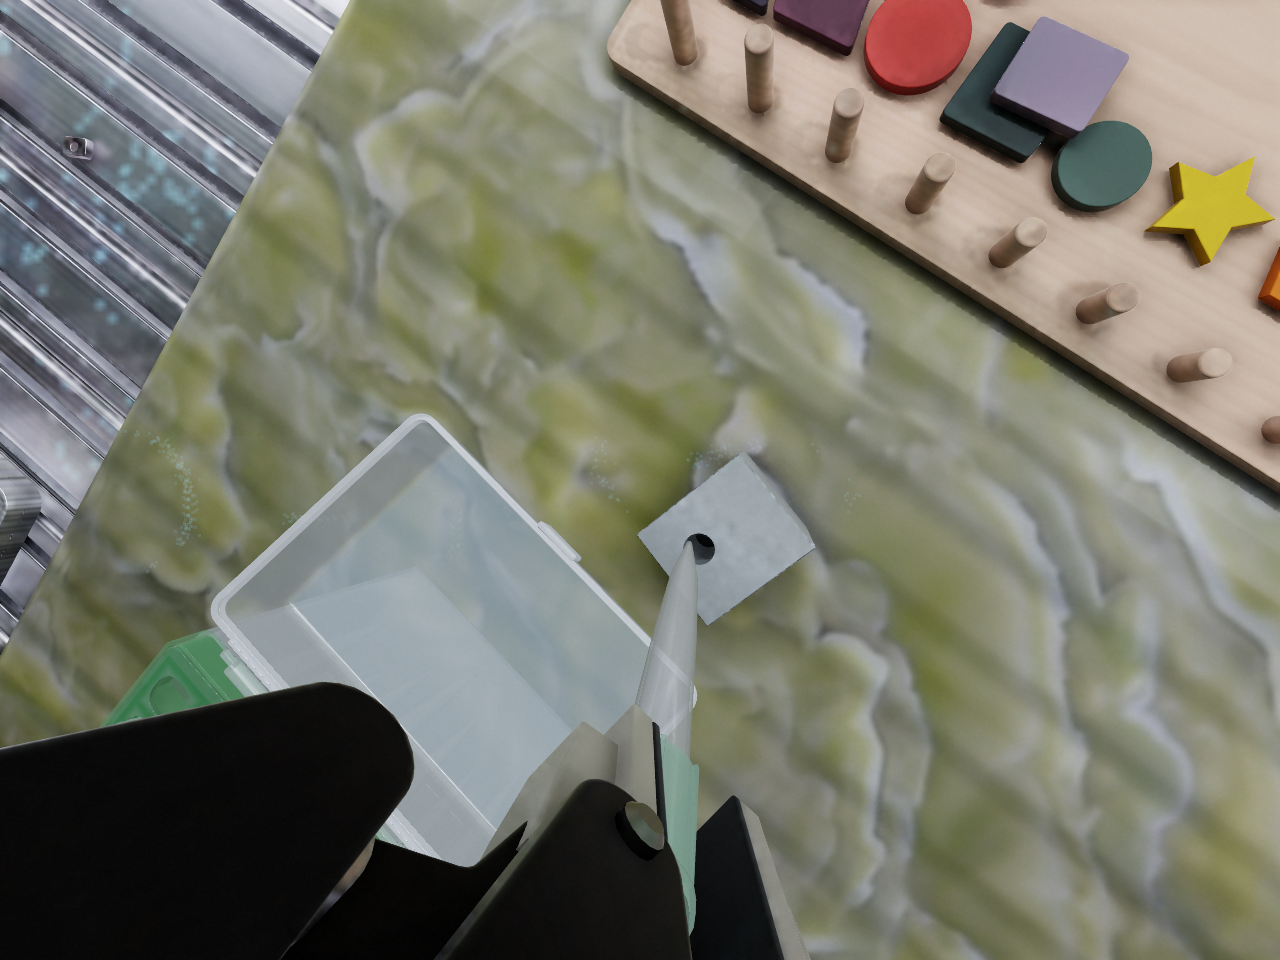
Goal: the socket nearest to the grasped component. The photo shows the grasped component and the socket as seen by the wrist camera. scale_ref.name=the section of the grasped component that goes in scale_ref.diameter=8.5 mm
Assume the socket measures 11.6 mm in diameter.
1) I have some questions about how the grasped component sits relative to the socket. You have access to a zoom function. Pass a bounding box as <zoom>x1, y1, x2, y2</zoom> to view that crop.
<zoom>640, 490, 740, 590</zoom>
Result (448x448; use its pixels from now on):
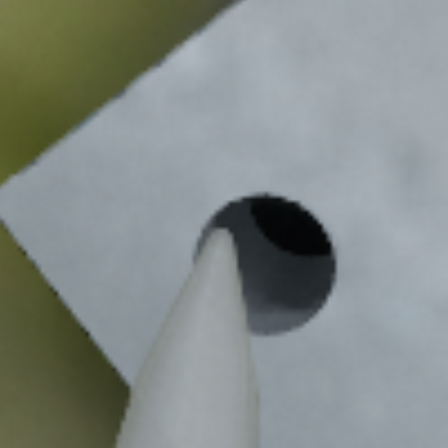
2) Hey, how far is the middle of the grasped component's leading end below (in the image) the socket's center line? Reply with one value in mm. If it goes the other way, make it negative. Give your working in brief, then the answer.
Leading end at [220, 240], socket at [264, 265]
Gap along the axis ≈ 5.4 mm
Pushed straight in, it lands at [229, 230]
Its miss has a component of 33.5 px toward the top of the picture
Scale that way ≈ 12.14 px/mm
Offset = 33.5 / 12.14 = 2.8 mm
Answer: -2.8
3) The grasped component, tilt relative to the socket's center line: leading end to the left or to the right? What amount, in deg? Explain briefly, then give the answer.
Leading end at [220, 240]
30 mm back along its center line: [201, 365]
If it were straight, that would be at [166, 309]
The difference has a component of 34.9 px to the right
At about 14.34 px/mm, that's 34.9 / 14.34 = 2.4 mm
Its back end leans asin(2.4 / 30) = 5° that way, so its leading end points to the left
Answer: left, 5 deg
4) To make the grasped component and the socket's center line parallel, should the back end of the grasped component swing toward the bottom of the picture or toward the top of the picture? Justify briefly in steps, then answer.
Leading end at [220, 240]
30 mm back along its center line: [201, 365]
If it were straight, that would be at [166, 309]
The difference has a component of 55.5 px toward the bottom of the picture
At about 14.29 px/mm, that's 55.5 / 14.29 = 3.9 mm
Its back end leans asin(3.9 / 30) = 7° that way, so its leading end points toward the top of the picture
Answer: up
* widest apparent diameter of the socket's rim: 144 px
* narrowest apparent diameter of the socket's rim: 139 px
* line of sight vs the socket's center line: 12 deg
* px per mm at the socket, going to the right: 12.2
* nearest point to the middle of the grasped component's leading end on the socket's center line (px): [256, 276]
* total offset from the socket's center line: 4.0 mm
